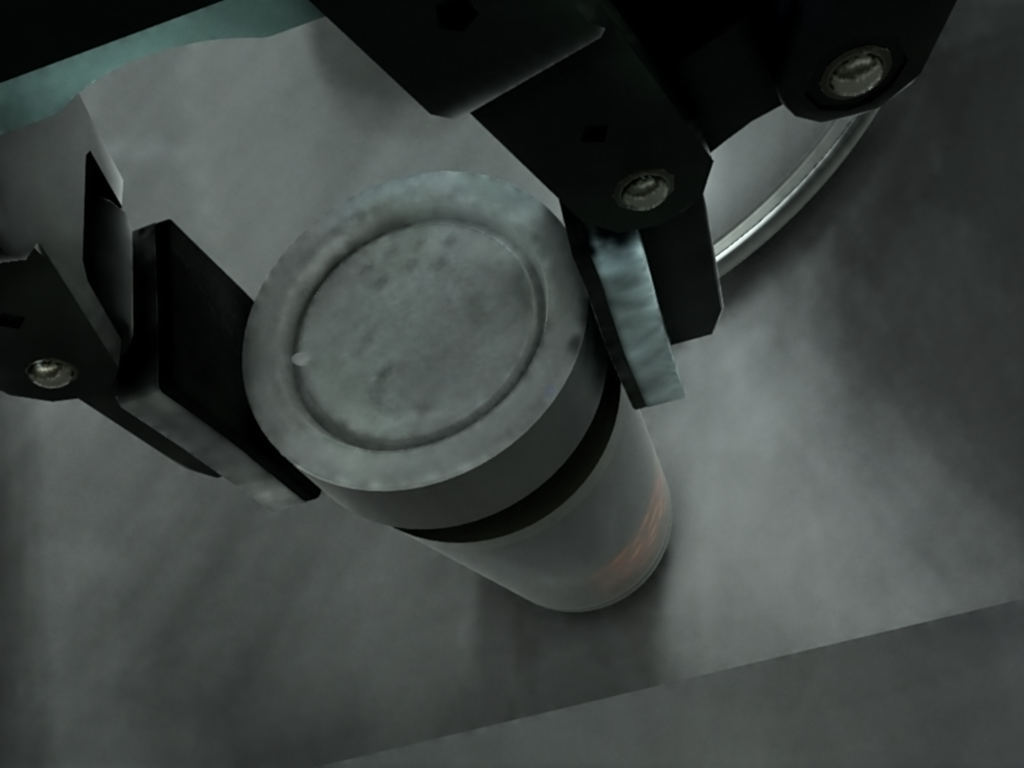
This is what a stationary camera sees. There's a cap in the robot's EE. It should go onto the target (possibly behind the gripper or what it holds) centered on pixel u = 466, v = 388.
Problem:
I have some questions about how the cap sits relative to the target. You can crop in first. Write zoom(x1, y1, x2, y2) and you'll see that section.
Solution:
zoom(230, 110, 800, 680)
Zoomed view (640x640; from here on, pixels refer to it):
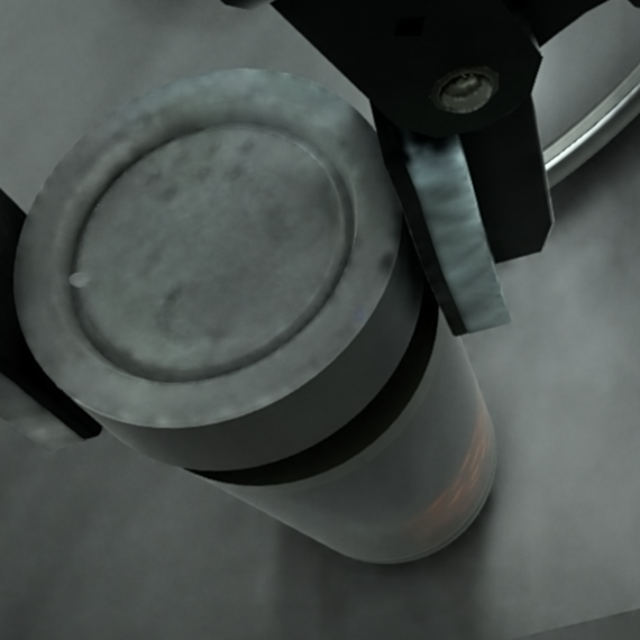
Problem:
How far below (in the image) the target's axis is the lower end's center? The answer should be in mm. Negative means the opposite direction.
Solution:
+0.6
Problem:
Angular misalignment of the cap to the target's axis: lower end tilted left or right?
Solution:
right
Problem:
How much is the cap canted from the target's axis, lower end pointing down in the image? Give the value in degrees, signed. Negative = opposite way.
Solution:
+9
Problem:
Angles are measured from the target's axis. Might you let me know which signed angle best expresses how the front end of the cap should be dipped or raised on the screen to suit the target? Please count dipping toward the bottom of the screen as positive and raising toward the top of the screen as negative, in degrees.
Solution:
-9°
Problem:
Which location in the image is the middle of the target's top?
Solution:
(265, 312)
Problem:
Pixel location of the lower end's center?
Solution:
(239, 292)
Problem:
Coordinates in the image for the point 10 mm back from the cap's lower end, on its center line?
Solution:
(207, 247)
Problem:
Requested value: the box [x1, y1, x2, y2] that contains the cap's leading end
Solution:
[67, 137, 423, 469]
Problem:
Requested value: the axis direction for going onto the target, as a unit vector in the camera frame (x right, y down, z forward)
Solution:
[0.23, 0.30, 0.93]
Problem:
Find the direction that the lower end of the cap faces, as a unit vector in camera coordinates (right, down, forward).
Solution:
[0.26, 0.45, 0.86]
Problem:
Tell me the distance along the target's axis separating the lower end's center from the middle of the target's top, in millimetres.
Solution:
9.2
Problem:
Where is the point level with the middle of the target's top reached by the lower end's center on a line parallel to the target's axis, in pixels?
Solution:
(262, 317)
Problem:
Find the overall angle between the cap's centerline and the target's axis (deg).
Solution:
9
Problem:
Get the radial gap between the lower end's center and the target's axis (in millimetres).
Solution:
0.7
